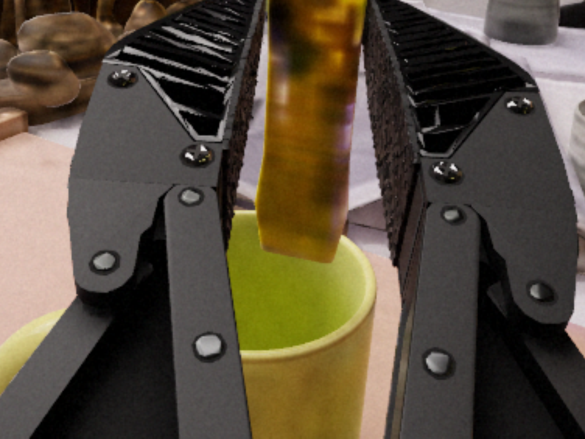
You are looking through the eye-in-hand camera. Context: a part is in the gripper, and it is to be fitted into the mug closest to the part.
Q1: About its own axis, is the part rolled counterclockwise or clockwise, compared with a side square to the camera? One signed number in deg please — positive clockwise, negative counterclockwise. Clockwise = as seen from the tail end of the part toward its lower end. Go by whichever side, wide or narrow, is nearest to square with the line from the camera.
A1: +9
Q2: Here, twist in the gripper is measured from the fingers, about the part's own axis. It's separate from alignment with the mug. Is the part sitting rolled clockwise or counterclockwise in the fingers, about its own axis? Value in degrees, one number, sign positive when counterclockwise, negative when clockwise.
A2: -11
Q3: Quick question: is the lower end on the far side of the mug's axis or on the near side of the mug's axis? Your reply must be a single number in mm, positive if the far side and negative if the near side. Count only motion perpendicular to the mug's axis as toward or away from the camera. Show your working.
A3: Lower end at (298, 250), mug at (252, 270)
Gap along the axis ≈ 13.7 mm
Pushed straight in, it lands at (296, 289)
Its miss has a component of 16.6 px to the near side
Scale that way ≈ 1.9 px/mm
Offset = 16.6 / 1.9 = 8.7 mm
So: -8.7
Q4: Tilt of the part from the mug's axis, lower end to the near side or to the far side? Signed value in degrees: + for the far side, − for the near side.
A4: +12
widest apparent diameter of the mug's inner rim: 233 px
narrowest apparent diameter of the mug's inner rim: 136 px
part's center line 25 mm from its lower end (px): (302, 184)
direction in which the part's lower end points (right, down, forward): [-0.04, 0.86, 0.51]
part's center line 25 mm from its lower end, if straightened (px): (302, 174)
